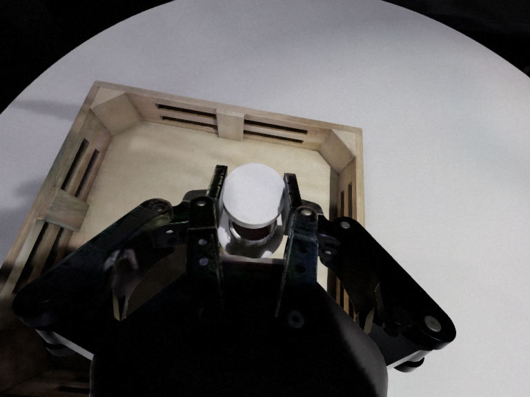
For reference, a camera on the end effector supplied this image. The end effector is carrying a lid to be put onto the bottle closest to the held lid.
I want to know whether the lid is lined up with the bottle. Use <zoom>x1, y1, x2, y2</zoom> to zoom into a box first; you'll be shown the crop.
<zoom>200, 150, 310, 260</zoom>
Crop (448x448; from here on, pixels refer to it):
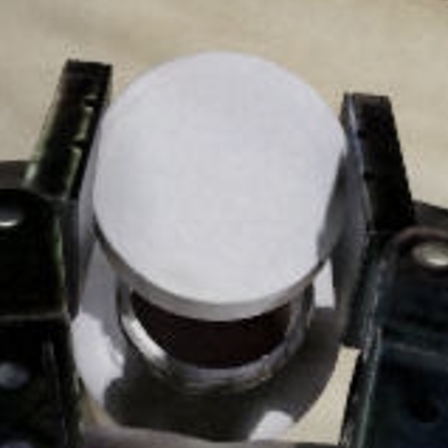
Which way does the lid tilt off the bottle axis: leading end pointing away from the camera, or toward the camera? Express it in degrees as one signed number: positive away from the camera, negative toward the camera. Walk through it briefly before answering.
If it were straight, the lid would be seen about 20° from end-on
It's seen about 19° from end-on
Its back end leans 20 - 19 = 1° toward the camera, so its leading end points away from the camera
Answer: 1
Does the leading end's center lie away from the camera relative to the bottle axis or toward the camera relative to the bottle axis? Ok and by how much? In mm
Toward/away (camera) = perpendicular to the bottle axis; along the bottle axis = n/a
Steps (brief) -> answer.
Leading end at [218, 195], bottle at [218, 281]
Gap along the axis ≈ 23.1 mm
Pushed straight on, it lands at [209, 238]
Its miss has a component of 39.1 px away from the camera
Scale that way ≈ 5.36 px/mm
Offset = 39.1 / 5.36 = 7.3 mm
Answer: Away, 7.3 mm
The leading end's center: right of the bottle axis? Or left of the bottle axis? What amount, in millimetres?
Left, 3.2 mm
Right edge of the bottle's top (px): [314, 302]
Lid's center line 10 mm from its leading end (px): [222, 174]
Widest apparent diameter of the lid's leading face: 254 px
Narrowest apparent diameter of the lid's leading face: 239 px
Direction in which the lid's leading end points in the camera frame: [-0.11, 0.31, 0.94]
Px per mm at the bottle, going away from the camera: 5.4
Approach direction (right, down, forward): [-0.11, 0.34, 0.93]
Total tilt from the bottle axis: 2°
